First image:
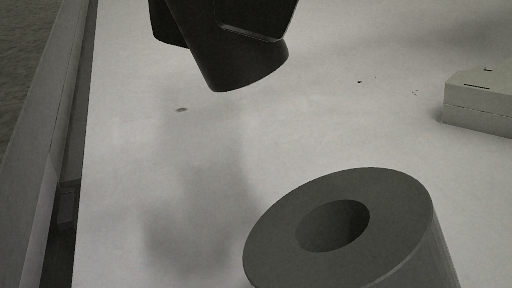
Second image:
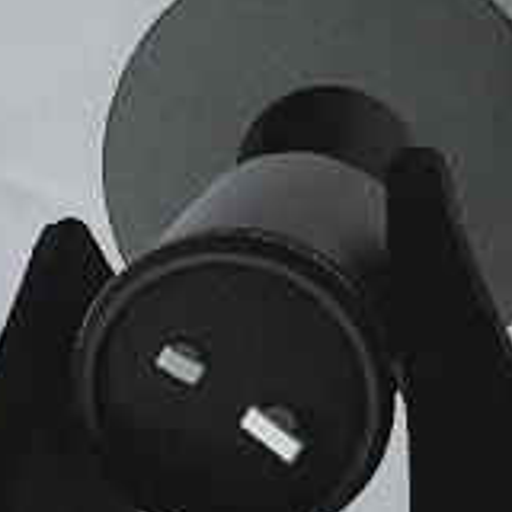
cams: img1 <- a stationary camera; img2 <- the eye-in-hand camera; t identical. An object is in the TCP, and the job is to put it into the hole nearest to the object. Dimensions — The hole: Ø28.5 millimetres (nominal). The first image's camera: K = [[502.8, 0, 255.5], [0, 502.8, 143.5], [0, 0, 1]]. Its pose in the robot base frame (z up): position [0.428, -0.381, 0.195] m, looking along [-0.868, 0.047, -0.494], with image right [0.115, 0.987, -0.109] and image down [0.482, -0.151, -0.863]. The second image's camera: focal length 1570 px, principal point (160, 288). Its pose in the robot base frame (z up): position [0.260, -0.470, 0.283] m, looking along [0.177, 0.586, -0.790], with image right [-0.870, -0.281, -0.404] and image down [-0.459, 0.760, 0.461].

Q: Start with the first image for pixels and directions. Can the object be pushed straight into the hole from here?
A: Not yet. Shift the object 4 mm to the right and 3 mm nearer to the camera. Then slide it straight in.
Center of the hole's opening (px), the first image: (331, 224)
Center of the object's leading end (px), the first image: (250, 72)
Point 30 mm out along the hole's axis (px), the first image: (301, 157)
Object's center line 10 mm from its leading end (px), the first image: (237, 43)
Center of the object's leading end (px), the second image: (299, 270)
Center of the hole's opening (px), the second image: (328, 179)
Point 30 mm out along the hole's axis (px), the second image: (301, 222)
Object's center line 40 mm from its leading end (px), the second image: (236, 383)
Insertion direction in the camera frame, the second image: [0.22, -0.26, 0.94]
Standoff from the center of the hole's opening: 63 mm
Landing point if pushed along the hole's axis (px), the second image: (356, 165)
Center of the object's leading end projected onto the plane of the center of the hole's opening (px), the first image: (320, 224)
